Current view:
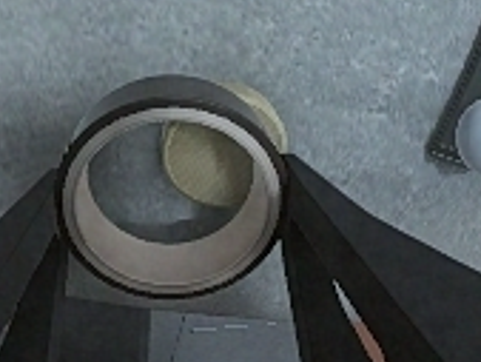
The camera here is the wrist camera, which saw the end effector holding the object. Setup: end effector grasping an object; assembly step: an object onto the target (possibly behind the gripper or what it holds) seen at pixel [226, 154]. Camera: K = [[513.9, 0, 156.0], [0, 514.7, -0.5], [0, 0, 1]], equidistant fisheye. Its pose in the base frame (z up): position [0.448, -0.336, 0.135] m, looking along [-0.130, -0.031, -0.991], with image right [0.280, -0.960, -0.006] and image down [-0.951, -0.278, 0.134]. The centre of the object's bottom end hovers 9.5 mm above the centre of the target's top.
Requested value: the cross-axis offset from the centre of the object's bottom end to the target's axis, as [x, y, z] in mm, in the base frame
[4.4, -13.4, 0.0]

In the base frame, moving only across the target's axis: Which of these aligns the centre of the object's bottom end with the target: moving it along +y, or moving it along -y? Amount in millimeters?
-y, 13.4 mm

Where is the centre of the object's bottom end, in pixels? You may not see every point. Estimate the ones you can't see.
[170, 174]

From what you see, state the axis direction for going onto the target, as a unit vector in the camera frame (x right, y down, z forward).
[0.01, -0.13, 0.99]

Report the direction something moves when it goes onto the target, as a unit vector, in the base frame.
[0.00, 0.00, -1.00]

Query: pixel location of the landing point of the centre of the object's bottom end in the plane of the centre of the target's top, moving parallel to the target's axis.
[169, 157]

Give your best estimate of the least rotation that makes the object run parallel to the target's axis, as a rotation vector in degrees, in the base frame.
[1, -1, 0]

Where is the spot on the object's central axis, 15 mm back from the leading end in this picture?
[171, 205]

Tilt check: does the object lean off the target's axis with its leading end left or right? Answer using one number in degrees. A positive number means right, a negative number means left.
0

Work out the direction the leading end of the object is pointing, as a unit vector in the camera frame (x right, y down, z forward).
[0.01, -0.11, 0.99]
